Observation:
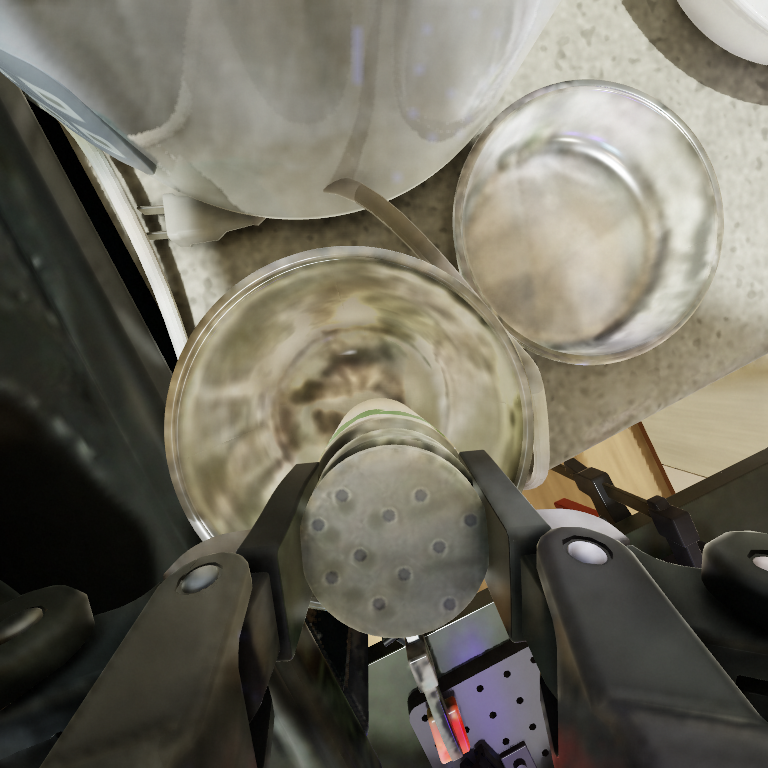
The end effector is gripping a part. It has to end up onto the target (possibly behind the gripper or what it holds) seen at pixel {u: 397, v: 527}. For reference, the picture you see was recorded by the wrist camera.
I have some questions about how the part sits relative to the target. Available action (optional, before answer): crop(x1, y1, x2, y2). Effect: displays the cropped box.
crop(210, 350, 560, 700)
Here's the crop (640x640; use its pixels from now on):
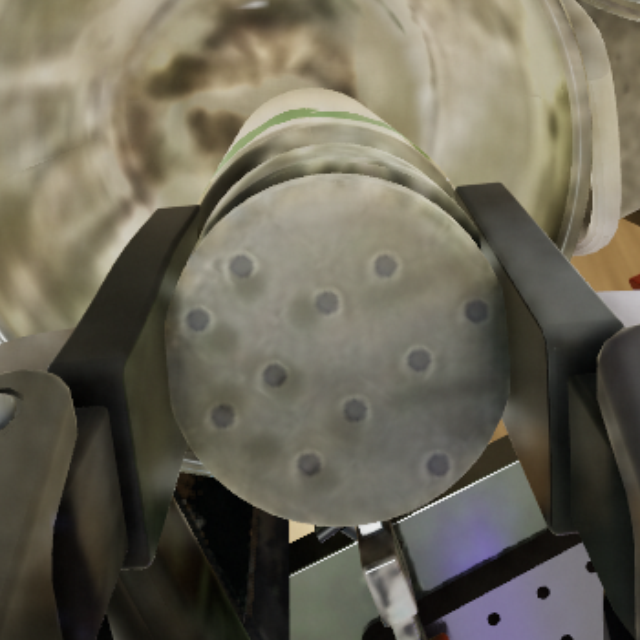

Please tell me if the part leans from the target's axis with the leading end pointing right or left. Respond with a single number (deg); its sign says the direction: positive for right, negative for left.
3

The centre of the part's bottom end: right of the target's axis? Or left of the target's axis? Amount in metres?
0.0009 m left

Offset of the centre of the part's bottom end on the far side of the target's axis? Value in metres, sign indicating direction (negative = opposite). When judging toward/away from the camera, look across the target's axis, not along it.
-0.0003

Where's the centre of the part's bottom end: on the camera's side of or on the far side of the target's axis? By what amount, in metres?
0.0003 m to the camera's side
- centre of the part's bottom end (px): (337,335)
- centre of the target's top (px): (342,324)
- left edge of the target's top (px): (175,359)
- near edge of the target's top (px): (311,160)
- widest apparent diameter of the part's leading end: 331 px
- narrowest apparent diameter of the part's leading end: 323 px
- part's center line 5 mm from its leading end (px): (338,358)
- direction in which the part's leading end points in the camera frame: [0.00, -0.03, 1.00]
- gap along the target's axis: 0.0027 m
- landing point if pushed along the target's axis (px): (335,323)
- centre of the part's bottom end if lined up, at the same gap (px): (344,335)
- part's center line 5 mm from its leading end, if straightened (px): (341,358)
